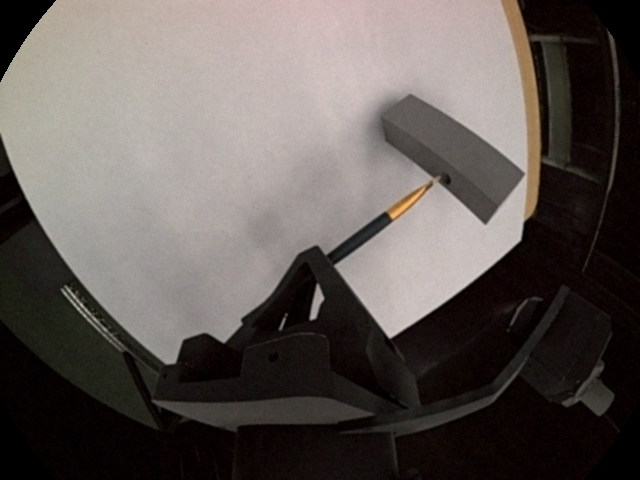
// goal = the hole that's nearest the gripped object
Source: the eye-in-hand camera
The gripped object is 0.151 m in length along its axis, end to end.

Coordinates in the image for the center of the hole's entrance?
[445, 178]
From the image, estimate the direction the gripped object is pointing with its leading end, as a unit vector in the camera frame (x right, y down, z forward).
[0.80, -0.59, -0.06]
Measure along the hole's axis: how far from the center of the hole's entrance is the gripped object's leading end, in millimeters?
1.7 mm
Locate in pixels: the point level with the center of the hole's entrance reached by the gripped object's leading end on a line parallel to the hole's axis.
[442, 174]
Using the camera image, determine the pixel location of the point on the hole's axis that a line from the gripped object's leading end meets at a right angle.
[444, 180]
